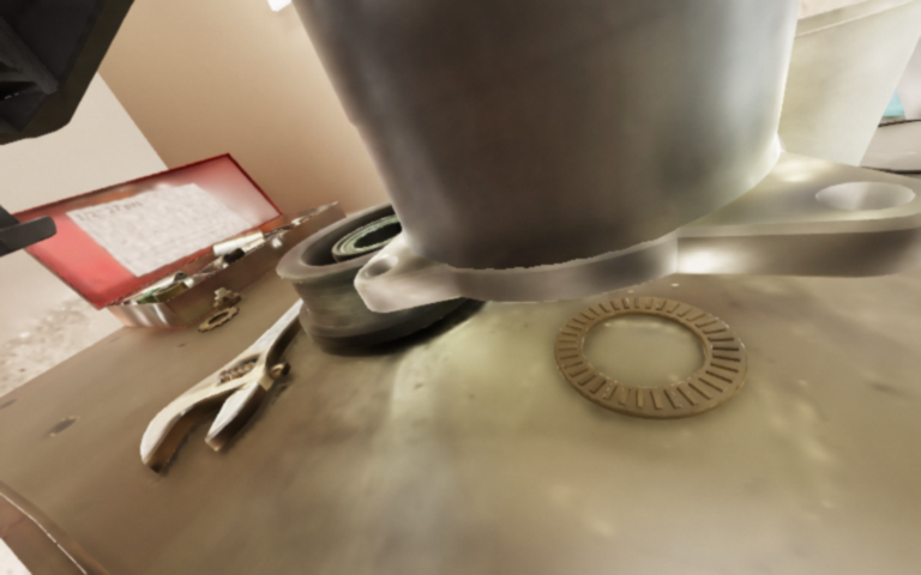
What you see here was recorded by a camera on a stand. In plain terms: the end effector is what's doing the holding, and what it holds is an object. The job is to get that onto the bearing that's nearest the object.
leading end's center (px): (566, 201)
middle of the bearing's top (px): (638, 342)
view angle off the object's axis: 67 degrees
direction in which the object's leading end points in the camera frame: [0.32, 0.79, 0.52]
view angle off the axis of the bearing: 47 degrees

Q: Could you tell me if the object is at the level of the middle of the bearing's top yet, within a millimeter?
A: no
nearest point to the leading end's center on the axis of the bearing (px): (633, 205)
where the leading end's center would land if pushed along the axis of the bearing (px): (583, 320)

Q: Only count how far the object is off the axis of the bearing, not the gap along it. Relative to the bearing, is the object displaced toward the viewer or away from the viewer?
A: Away from the viewer

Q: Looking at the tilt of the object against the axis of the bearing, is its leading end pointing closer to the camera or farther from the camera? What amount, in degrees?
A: 4 degrees farther

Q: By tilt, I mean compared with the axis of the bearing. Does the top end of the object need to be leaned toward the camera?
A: No

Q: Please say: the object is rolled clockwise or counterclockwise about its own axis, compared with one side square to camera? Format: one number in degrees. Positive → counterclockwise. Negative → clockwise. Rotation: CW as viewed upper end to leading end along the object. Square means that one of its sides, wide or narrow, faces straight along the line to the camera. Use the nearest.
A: -5

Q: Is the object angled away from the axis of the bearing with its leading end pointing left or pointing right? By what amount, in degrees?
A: 1 degree right
